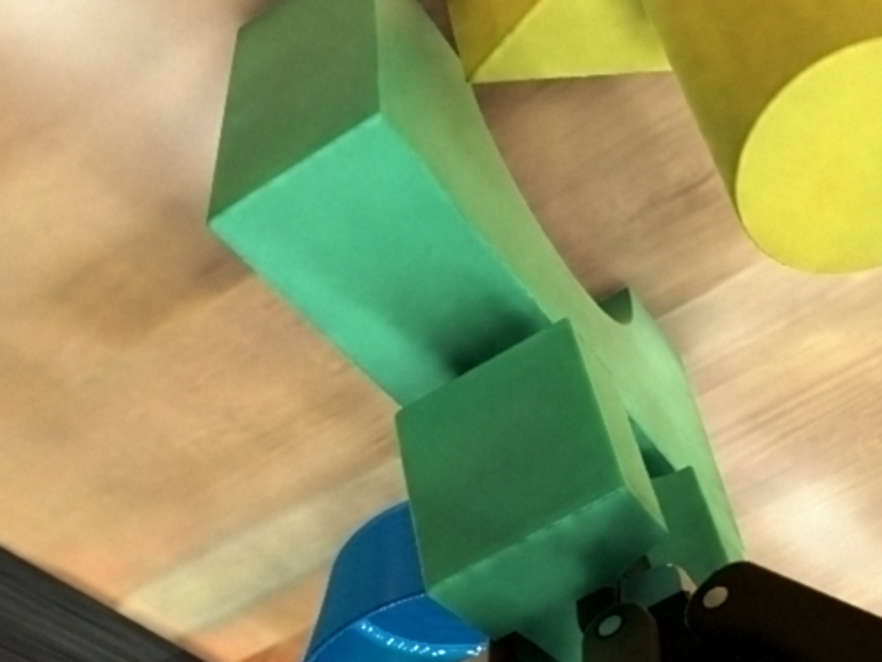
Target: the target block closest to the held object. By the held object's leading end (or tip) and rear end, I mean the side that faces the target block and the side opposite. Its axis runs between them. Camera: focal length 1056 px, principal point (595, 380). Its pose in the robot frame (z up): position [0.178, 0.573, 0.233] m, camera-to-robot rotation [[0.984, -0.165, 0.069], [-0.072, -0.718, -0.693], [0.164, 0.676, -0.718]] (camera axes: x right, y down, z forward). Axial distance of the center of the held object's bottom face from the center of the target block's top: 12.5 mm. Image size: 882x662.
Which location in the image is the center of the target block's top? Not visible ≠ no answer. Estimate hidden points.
(531, 424)
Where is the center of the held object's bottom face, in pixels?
(572, 462)
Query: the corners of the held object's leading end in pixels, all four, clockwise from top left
(386, 415), (566, 314), (721, 500), (577, 573)
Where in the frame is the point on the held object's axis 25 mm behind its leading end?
(603, 564)
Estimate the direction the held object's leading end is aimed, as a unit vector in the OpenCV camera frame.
[-0.25, -0.72, 0.65]
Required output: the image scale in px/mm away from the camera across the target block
3.3
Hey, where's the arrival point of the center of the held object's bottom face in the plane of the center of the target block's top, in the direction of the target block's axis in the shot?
(564, 419)
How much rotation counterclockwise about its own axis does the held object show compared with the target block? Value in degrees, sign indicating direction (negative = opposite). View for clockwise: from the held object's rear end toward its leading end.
-1
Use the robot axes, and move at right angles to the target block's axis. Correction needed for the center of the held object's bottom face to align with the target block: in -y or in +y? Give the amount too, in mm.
0 mm
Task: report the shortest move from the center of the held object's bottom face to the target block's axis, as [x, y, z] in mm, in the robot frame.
[-7.1, 0.1, 0.0]
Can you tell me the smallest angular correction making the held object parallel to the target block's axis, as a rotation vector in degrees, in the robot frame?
[-5, -4, 0]
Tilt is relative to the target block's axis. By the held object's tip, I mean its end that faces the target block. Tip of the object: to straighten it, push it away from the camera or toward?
Away
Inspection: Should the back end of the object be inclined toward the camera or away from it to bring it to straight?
The back end should be inclined 5° toward the camera.
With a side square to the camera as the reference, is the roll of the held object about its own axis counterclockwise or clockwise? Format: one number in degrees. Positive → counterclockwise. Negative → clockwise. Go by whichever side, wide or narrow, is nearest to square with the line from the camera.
+18
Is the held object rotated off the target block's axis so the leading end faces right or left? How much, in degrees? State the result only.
left, 4°
